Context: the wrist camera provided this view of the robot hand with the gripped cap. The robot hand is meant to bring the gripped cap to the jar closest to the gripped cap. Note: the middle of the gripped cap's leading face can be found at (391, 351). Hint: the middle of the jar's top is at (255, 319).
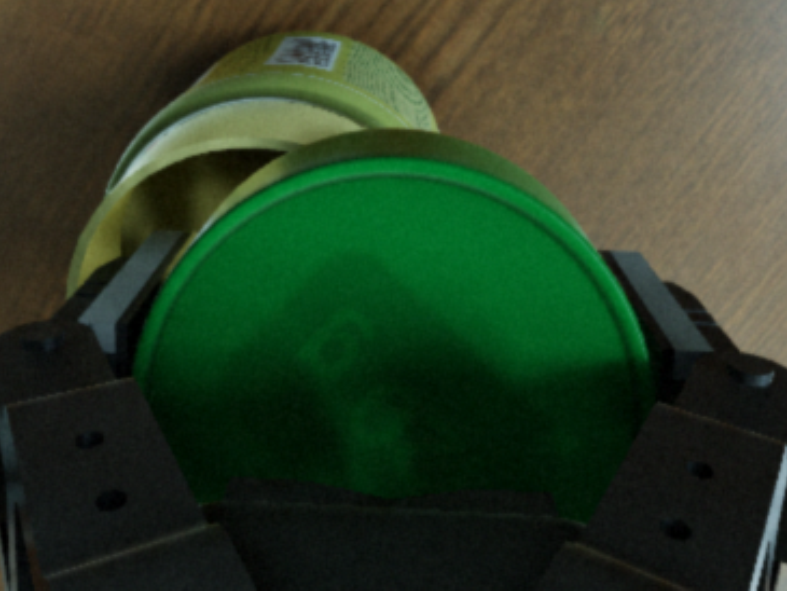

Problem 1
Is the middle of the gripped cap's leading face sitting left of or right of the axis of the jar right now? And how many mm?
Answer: right, 21.8 mm
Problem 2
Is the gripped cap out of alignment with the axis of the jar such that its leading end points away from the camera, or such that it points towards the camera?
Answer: away
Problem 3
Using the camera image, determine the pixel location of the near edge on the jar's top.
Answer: (284, 138)
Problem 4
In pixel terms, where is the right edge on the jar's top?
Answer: (445, 352)
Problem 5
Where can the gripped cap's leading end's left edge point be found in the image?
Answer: (170, 311)
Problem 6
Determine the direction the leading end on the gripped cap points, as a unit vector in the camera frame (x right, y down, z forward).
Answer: [0.02, -0.06, 1.00]
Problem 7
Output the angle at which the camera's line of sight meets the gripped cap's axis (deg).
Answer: 21°
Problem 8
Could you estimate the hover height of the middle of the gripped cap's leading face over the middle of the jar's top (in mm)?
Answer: 7.3 mm
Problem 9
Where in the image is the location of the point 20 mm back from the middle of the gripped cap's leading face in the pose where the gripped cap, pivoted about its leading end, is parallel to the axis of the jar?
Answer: (389, 437)
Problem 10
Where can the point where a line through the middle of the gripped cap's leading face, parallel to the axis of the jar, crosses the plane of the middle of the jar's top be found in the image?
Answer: (392, 326)
